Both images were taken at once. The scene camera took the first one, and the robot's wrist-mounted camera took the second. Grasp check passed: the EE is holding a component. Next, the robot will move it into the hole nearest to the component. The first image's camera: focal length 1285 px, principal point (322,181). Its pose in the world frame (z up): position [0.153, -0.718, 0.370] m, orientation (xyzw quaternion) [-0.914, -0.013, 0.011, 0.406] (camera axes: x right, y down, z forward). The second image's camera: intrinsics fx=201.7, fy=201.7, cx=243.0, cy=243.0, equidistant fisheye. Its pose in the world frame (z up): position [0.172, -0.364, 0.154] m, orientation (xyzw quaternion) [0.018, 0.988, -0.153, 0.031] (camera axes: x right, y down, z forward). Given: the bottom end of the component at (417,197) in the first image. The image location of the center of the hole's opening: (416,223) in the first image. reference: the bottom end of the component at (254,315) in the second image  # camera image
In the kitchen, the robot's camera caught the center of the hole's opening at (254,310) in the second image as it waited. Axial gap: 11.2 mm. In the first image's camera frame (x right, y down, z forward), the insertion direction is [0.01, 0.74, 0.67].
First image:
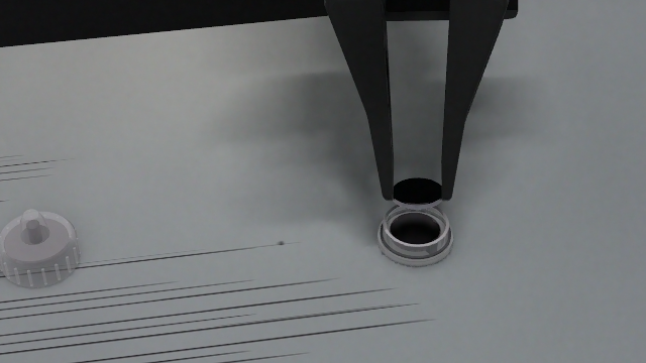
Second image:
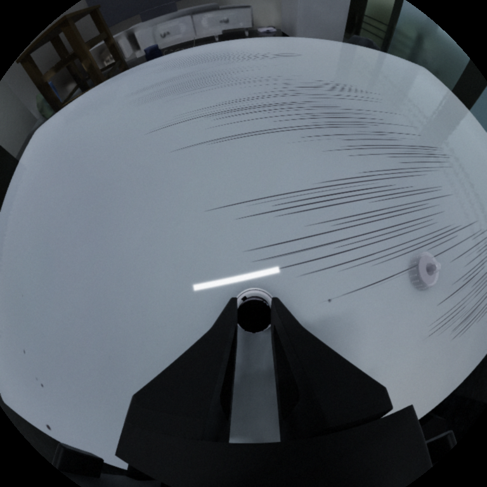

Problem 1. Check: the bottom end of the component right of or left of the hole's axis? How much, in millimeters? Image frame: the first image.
0.0 mm
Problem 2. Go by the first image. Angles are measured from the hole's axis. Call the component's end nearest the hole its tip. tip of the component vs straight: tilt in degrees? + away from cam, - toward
-12°
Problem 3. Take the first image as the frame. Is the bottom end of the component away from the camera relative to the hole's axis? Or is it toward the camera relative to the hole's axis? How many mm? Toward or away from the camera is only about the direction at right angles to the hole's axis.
2.4 mm away
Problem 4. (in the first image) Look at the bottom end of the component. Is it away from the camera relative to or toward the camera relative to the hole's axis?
Away
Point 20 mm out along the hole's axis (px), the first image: (418,184)
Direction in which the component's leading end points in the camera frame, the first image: [0.04, 0.86, 0.50]
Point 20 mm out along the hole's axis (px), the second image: (254,311)
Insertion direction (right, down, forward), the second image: [0.07, 0.30, 0.95]
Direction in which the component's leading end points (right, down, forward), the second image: [0.02, 0.10, 0.99]
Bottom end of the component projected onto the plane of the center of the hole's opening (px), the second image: (254,314)
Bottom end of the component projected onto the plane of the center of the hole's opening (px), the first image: (416,219)
